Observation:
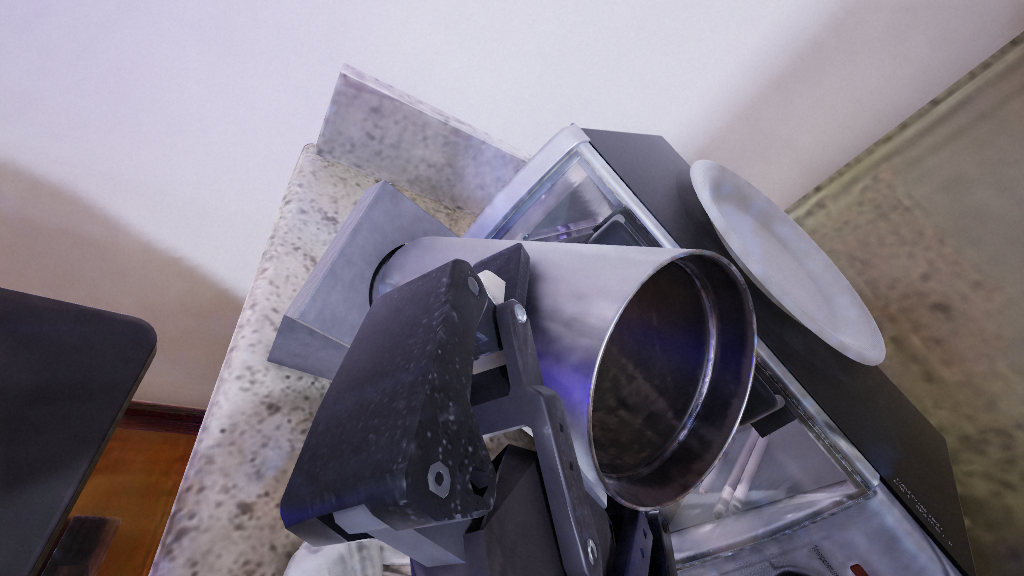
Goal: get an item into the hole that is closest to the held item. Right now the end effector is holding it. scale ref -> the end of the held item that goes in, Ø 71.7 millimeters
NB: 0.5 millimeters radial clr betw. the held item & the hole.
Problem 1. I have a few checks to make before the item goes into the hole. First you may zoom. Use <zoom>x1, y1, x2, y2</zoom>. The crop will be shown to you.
<zoom>280, 40, 770, 530</zoom>
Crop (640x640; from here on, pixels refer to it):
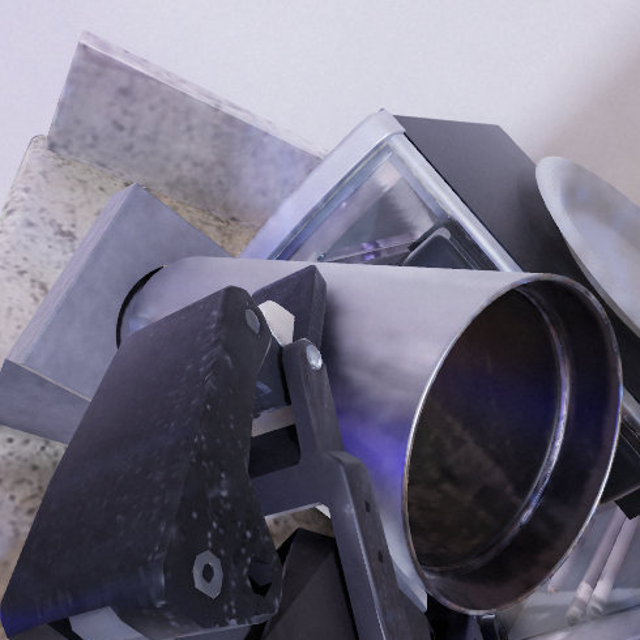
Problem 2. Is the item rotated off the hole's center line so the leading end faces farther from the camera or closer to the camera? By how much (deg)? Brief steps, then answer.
Leading end at (198, 326)
50 mm back along its center line: (245, 343)
If it were straight, that would be at (250, 328)
The difference has a component of 4.0 px closer to the camera
At about 1.99 px/mm, that's 4.0 / 1.99 = 2.0 mm
Its back end leans asin(2.0 / 50) = 2° that way, so its leading end points farther from the camera
So: farther, 2°
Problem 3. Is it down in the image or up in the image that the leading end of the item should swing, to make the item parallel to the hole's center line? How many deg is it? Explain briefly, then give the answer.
Leading end at (198, 326)
50 mm back along its center line: (245, 343)
If it were straight, that would be at (250, 328)
The difference has a component of 15.9 px down in the image
At about 2.32 px/mm, that's 15.9 / 2.32 = 6.9 mm
Its back end leans asin(6.9 / 50) = 8° that way, so its leading end points up in the image
So: down, 8°
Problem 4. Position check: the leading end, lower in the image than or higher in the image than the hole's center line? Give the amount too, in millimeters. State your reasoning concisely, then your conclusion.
Leading end at (198, 326), hole at (186, 333)
Gap along the axis ≈ 10.9 mm
Pushed straight in, it lands at (189, 326)
Its miss has a component of 7.0 px up in the image
Scale that way ≈ 1.93 px/mm
Offset = 7.0 / 1.93 = 3.6 mm
So: higher, 3.6 mm
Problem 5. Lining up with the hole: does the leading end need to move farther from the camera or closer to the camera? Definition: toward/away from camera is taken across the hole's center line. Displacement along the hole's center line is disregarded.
closer
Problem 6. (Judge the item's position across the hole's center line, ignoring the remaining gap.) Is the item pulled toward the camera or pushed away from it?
pushed
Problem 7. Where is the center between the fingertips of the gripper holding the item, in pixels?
(361, 367)
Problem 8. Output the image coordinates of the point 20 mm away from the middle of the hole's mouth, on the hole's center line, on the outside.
(204, 334)
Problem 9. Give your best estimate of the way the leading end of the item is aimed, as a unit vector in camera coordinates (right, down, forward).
[-0.55, -0.14, 0.82]
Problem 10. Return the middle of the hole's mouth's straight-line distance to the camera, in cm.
30.0 cm
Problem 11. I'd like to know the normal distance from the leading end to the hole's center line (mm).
3.9 mm
